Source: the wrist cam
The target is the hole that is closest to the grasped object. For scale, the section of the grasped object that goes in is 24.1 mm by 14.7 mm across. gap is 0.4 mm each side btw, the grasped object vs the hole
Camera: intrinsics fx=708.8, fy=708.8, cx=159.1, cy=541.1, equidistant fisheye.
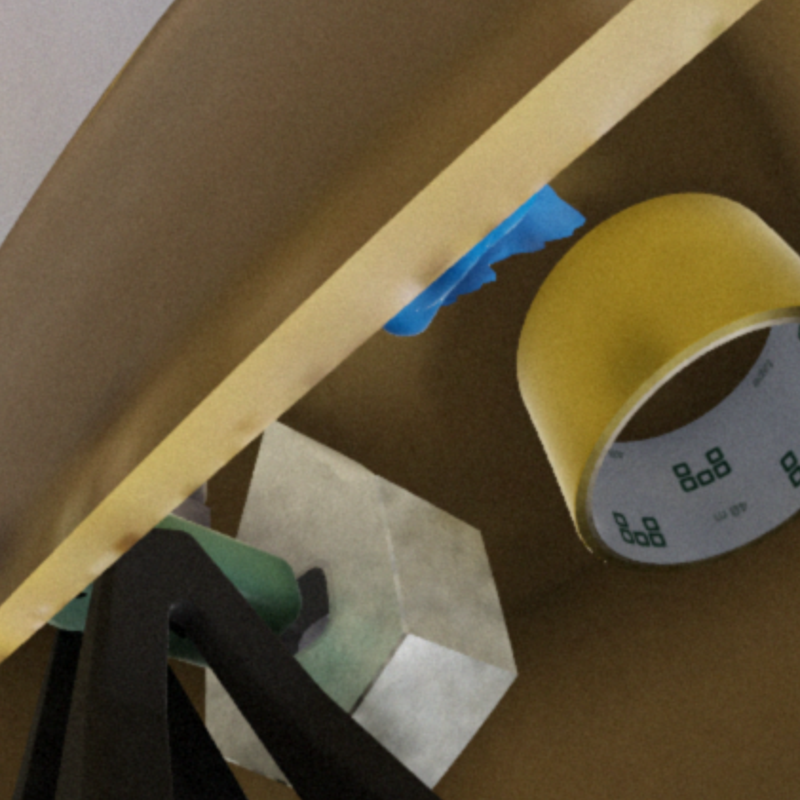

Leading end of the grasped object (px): [271, 623]
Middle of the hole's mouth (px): [285, 623]
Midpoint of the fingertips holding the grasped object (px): [120, 572]
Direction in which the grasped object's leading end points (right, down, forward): [0.87, 0.32, 0.37]
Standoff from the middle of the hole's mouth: 2 mm
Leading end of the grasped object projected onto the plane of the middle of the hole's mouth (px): [279, 625]
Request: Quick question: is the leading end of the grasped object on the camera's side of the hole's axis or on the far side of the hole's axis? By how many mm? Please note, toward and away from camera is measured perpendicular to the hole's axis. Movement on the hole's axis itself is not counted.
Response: Far side, 2 mm
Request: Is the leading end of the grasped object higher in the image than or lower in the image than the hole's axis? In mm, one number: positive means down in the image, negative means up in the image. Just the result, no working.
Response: 1
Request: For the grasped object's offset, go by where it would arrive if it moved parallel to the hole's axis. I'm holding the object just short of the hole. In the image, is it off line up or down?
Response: down
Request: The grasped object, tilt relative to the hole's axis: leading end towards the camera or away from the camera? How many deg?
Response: 0°
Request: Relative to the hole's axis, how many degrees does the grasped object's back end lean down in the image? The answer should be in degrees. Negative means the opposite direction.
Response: 0
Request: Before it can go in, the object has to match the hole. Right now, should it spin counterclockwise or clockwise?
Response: clockwise
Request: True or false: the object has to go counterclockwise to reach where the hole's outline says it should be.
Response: False.
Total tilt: 0°
